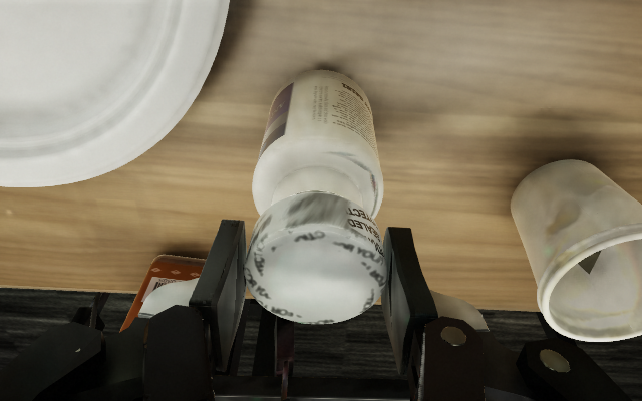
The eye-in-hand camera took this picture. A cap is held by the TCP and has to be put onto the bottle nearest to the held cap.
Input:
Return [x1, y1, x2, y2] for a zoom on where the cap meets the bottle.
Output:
[210, 120, 400, 310]
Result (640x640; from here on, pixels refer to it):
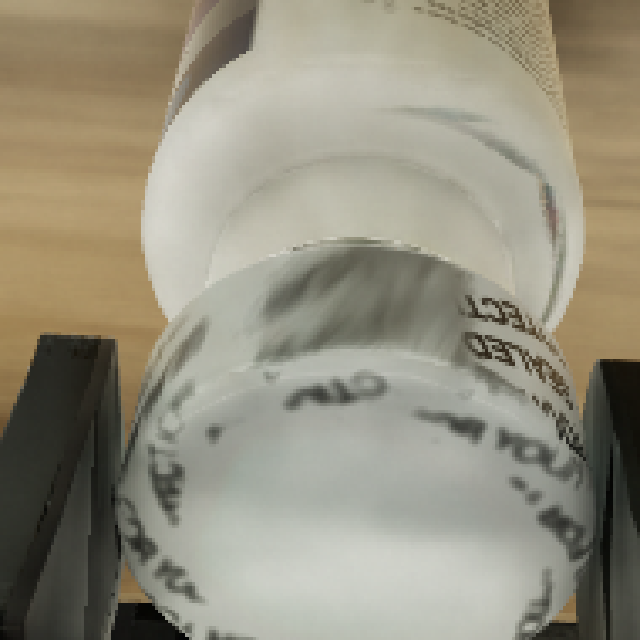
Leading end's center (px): x=358, y=408
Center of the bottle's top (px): x=357, y=377
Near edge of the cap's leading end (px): x=365, y=232
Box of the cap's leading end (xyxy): [143, 235, 573, 555]
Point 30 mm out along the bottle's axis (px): x=347, y=630
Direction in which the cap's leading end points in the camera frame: [0.02, -0.59, 0.80]
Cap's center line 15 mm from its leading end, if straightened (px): x=353, y=529
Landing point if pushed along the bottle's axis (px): x=359, y=379

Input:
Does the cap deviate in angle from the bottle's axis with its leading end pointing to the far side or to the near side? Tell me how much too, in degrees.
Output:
Near side, 1 degree

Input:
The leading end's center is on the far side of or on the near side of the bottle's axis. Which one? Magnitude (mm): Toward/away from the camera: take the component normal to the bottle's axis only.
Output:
Far side, 0.3 mm
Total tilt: 1 degree
